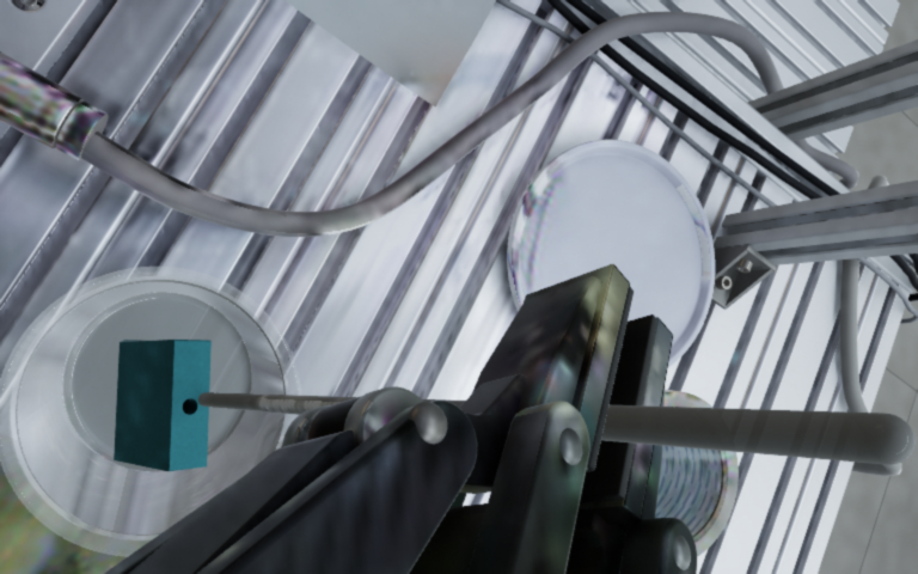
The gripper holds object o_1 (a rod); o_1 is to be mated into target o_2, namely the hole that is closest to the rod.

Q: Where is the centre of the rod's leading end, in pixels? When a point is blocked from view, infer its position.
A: (203, 399)
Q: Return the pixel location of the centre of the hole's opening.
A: (190, 406)
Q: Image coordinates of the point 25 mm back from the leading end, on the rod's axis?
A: (223, 400)
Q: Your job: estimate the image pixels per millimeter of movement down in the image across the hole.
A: 2.6
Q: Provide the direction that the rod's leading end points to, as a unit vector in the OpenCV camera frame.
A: [-0.59, 0.11, 0.80]
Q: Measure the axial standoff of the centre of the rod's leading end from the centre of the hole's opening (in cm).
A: 0.1
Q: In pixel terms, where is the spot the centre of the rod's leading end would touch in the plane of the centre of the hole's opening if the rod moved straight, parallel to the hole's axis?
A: (201, 399)
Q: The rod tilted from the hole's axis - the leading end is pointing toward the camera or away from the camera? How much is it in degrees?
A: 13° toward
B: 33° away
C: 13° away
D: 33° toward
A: C
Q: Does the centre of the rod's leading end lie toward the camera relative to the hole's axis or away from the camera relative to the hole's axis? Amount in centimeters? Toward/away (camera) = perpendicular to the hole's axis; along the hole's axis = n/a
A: 0.4 cm away
